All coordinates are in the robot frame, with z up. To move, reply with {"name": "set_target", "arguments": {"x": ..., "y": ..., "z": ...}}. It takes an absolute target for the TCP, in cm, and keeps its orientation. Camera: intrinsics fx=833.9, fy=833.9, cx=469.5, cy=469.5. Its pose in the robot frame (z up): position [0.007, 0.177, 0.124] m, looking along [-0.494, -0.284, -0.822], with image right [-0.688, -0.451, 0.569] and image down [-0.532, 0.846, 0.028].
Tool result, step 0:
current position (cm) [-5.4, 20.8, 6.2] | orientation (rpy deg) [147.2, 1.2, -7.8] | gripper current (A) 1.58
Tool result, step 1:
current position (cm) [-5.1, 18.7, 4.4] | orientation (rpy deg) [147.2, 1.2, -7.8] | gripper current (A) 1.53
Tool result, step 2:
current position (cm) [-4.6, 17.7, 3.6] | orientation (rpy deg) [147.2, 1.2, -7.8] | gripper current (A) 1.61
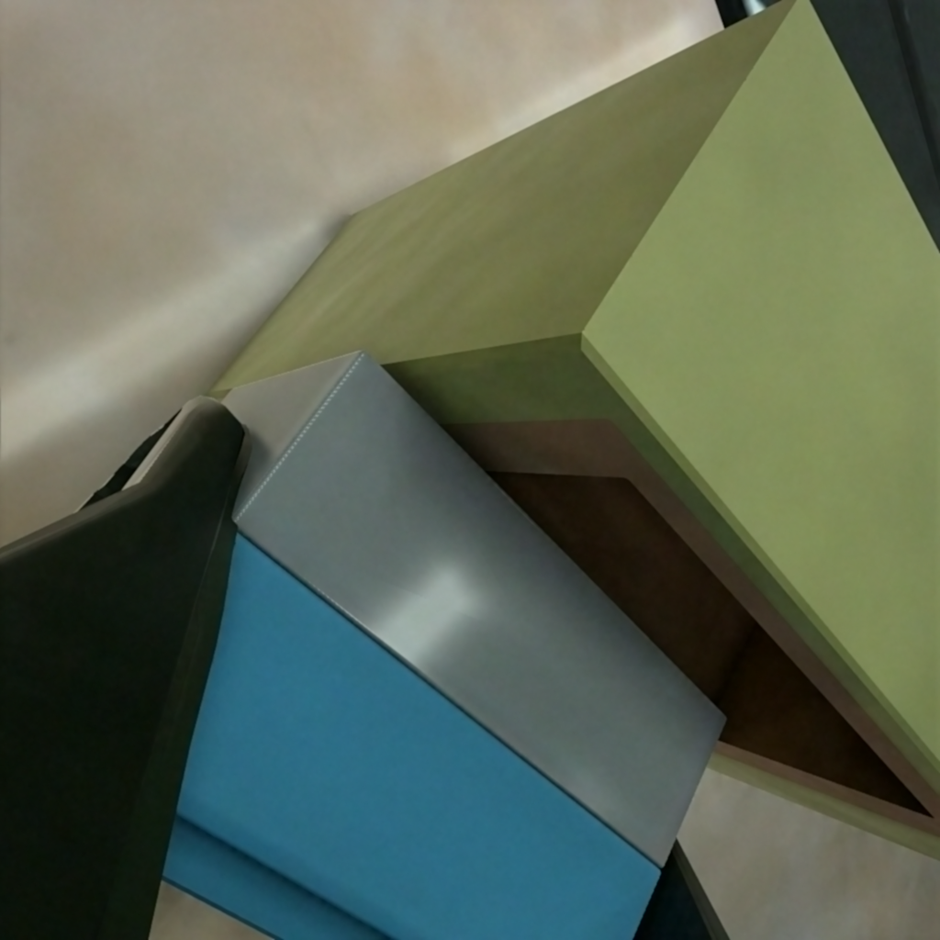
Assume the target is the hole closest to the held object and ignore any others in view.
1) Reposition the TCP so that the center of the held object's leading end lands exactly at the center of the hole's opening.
{"name": "set_target", "arguments": {"x": -6.7, "y": 17.6, "z": 5.0}}
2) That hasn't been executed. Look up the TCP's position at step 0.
[-5.4, 20.8, 6.2]
